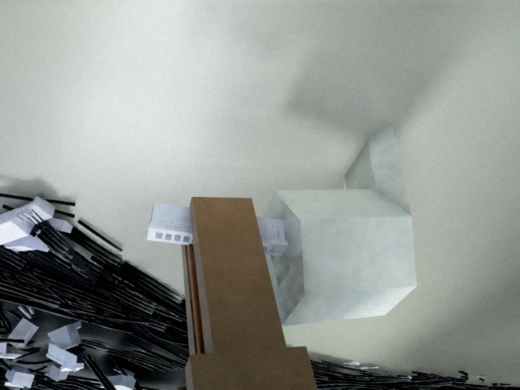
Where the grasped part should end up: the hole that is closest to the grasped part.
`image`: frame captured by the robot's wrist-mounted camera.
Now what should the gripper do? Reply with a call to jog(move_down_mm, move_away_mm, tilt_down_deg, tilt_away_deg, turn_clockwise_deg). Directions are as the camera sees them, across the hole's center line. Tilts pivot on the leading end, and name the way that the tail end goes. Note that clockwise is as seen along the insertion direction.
jog(4.6, 5.3, 10, -7, 2)
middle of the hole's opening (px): (278, 257)
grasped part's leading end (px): (284, 237)
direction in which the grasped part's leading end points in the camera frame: [0.97, 0.14, 0.21]
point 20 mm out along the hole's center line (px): (197, 262)

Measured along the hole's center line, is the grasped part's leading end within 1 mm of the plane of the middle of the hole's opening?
yes
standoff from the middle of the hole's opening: 0 mm
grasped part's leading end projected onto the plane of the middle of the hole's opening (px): (285, 237)
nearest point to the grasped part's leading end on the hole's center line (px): (276, 257)
